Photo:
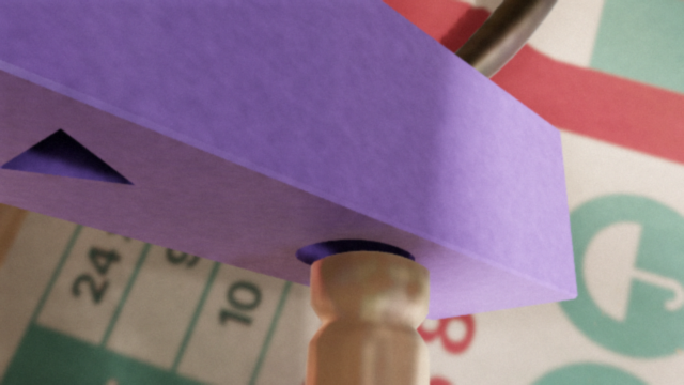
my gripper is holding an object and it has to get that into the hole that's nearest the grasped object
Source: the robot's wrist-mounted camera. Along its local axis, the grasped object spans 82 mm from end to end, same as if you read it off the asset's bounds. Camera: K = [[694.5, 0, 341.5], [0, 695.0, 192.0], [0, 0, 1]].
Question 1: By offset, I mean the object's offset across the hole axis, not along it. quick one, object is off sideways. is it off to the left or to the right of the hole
to the right

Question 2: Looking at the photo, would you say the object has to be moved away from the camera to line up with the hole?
Yes

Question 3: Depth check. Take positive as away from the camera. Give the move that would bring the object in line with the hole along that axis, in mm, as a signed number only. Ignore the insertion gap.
+3

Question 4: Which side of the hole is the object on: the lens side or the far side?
the lens side
